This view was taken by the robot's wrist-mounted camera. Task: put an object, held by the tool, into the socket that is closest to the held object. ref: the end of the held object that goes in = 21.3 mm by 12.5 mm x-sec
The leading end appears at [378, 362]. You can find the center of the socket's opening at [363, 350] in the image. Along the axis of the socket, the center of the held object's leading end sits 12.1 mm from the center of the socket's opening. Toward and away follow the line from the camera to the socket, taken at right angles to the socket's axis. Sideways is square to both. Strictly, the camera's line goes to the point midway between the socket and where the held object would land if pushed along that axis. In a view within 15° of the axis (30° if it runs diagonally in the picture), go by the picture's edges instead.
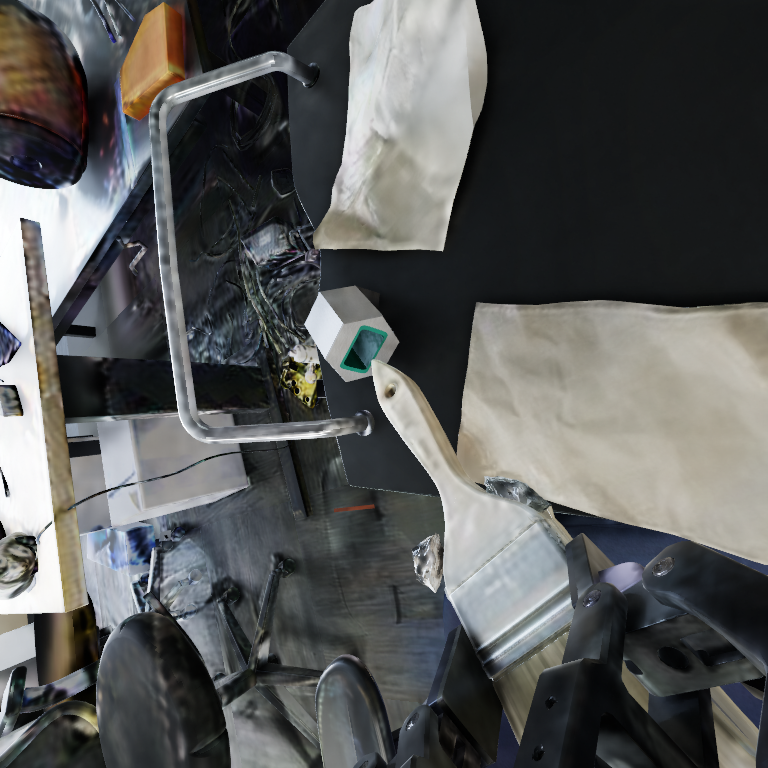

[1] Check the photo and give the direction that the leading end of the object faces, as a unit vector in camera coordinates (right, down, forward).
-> [-0.38, -0.61, 0.69]
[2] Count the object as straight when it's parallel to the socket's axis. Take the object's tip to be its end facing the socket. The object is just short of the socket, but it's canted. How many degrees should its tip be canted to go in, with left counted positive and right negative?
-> +3°
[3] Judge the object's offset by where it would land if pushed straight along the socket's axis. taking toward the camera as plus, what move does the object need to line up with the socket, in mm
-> +4.5 mm
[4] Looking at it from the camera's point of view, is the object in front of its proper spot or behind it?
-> behind
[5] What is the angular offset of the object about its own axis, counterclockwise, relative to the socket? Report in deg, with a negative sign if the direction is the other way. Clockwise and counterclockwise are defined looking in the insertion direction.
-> -10
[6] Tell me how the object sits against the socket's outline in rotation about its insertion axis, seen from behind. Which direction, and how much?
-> Clockwise, 10 degrees
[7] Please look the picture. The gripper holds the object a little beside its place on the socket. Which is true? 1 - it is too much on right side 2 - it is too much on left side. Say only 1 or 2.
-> 1
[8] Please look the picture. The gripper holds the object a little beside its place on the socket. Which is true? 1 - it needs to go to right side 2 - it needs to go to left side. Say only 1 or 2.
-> 2
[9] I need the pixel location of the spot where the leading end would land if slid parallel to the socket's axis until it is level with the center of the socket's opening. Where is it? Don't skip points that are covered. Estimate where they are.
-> [370, 352]
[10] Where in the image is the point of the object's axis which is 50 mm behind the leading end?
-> [414, 419]
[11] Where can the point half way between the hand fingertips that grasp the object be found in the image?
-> [534, 603]
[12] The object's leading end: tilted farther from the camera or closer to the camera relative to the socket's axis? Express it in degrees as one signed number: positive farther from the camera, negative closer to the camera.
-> -1
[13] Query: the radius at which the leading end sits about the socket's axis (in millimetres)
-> 5.2 mm
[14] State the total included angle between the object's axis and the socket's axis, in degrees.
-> 3°
